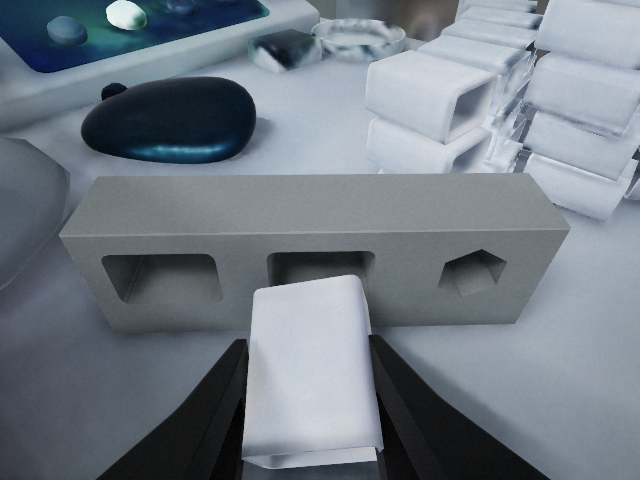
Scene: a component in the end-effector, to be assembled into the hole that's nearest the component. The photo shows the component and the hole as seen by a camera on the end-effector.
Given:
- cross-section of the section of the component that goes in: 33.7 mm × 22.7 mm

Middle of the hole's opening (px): (320, 277)
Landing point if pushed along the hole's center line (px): (311, 278)

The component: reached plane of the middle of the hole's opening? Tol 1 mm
No

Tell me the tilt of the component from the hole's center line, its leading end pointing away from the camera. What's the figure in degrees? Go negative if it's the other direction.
-11

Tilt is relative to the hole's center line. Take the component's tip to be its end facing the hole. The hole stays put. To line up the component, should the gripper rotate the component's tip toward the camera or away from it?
Rotate the tip 11° away from the camera.
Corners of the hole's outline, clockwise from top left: (265, 252), (377, 250), (369, 299), (270, 301)

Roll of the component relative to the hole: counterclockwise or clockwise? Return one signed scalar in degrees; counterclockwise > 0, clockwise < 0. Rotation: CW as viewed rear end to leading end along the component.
14

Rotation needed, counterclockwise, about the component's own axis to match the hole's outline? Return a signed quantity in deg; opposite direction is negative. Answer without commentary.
-14
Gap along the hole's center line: 8.1 mm

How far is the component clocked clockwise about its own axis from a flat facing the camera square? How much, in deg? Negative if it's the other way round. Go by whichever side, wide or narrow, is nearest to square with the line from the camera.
-13

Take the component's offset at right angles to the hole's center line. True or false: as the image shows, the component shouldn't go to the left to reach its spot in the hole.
True

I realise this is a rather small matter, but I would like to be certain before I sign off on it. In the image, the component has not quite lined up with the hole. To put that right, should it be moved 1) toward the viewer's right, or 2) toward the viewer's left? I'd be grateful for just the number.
1

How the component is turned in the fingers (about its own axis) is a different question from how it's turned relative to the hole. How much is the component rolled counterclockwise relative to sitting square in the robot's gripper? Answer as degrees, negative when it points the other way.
14
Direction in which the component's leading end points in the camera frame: [-0.04, -0.80, 0.60]
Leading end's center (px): (312, 297)
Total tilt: 11 deg
